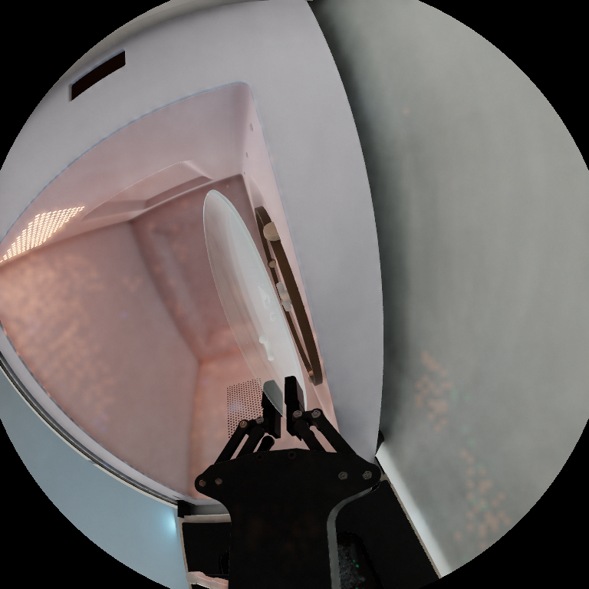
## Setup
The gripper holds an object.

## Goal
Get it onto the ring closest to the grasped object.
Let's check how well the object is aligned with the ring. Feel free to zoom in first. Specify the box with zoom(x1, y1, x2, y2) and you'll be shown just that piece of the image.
zoom(100, 170, 460, 530)
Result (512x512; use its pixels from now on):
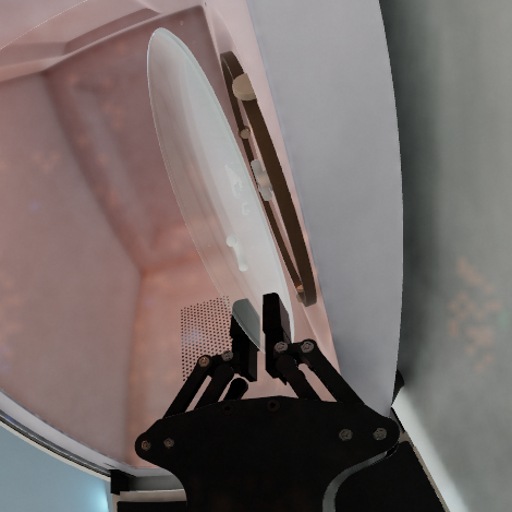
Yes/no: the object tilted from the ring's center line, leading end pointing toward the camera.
Yes
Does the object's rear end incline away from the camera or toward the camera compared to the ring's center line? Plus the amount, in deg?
Away, 6°
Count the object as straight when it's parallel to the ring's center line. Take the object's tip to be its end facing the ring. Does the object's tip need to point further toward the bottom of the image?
Yes
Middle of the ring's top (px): [259, 181]
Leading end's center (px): [243, 186]
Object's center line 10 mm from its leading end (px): [230, 191]
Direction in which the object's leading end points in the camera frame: [0.93, -0.36, 0.01]
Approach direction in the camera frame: [0.94, -0.32, 0.10]
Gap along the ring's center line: 12.0 mm
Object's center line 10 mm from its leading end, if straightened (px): [230, 191]
